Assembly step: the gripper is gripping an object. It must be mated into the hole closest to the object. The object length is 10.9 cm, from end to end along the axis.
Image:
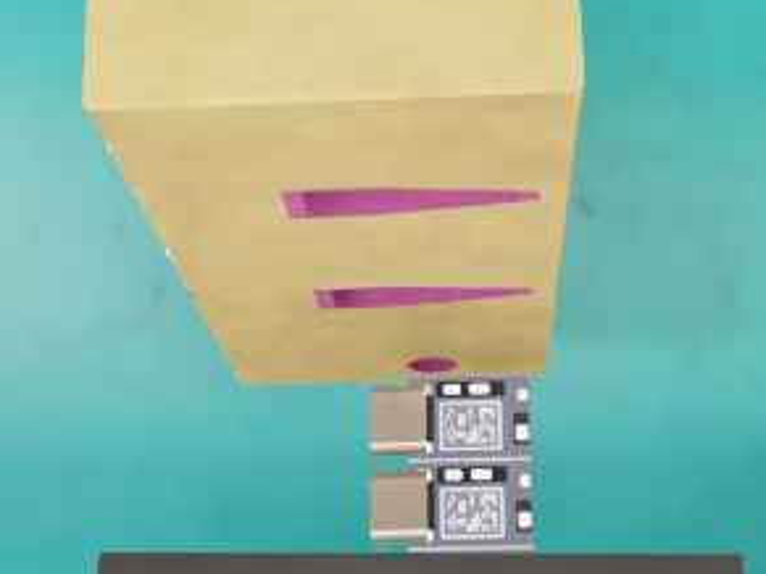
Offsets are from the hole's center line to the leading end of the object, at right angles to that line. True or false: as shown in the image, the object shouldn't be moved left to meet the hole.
False
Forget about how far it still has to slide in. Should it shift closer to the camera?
No
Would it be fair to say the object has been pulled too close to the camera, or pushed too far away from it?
pulled
